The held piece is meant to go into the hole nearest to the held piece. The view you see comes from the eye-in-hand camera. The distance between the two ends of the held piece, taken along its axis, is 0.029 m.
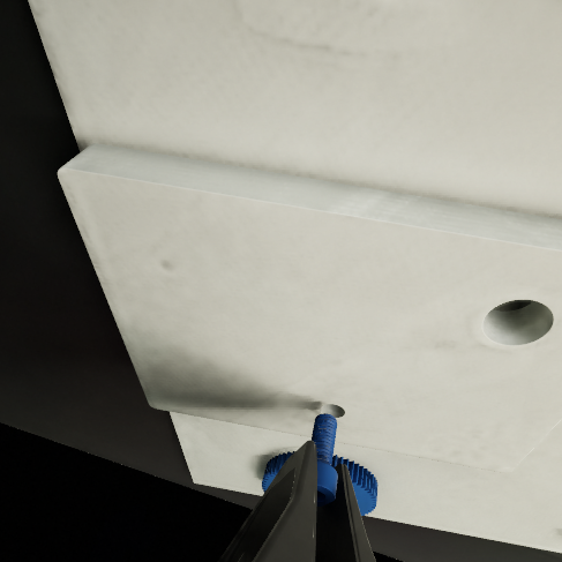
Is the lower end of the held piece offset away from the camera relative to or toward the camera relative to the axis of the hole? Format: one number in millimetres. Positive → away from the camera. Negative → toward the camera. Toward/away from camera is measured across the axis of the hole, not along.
-3

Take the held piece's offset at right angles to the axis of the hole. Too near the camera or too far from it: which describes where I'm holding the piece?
Too near the camera.

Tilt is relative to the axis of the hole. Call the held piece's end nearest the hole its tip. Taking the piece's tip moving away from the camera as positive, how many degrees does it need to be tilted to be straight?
-8°

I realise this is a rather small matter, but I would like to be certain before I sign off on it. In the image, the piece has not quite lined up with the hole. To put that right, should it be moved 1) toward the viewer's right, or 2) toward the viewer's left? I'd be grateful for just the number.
1

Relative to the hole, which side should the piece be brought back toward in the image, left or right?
Right

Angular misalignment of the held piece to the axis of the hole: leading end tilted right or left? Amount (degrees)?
left, 1°

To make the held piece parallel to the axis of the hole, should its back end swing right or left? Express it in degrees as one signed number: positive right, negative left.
-1
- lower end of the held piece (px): [326, 421]
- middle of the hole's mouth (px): [332, 411]
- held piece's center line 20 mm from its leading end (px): [318, 471]
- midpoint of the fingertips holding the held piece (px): [317, 464]
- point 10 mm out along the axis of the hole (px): [328, 435]
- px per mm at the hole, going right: 2.7
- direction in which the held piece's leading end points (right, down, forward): [0.12, -0.61, 0.78]
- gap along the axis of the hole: 6 mm
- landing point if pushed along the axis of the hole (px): [328, 406]
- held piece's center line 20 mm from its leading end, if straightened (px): [316, 475]
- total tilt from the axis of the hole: 8°
